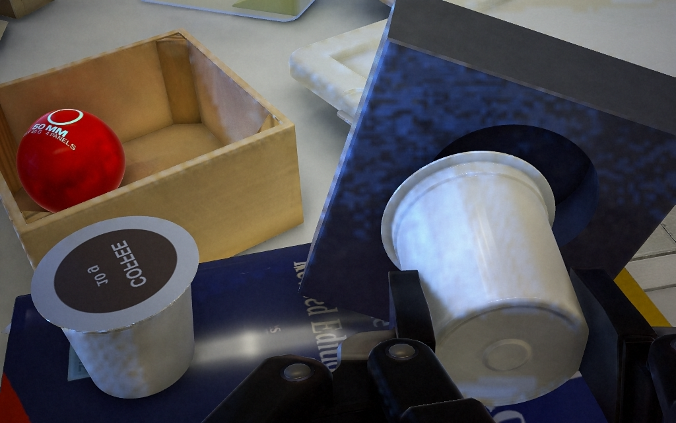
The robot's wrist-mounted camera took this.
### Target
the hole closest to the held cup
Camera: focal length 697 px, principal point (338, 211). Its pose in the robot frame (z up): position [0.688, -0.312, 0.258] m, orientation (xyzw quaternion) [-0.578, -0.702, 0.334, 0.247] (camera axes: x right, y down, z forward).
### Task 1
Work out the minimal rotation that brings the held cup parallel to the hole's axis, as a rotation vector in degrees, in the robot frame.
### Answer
[0, 2, -12]
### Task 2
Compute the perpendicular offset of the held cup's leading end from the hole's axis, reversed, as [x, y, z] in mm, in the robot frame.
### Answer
[-0.5, 11.1, 0.5]
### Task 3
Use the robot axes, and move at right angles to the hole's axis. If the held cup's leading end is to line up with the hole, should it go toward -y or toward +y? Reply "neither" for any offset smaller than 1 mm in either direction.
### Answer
+y
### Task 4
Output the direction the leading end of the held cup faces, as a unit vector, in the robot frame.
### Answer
[-0.97, -0.25, -0.03]
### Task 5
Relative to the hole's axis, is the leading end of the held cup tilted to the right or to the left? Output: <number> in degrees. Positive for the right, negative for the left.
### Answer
-11.9
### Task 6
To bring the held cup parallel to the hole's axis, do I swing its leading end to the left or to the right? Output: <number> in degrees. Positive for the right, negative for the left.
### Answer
11.9
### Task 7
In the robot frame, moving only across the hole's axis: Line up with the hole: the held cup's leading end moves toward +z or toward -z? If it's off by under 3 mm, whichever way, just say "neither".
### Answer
neither
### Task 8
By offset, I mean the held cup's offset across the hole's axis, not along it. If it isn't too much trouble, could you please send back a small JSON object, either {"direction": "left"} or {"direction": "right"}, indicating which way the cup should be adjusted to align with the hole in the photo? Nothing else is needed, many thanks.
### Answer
{"direction": "right"}
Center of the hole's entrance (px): (507, 197)
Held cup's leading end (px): (467, 223)
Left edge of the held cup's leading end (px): (380, 234)
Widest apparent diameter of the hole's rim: 178 px
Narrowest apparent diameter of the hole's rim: 135 px
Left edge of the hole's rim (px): (420, 198)
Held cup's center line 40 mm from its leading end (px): (499, 335)
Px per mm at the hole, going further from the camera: 2.7
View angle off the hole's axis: 39.6°
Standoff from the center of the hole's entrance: 11.6 mm
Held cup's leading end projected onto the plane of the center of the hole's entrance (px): (468, 196)
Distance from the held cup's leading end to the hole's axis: 11.1 mm
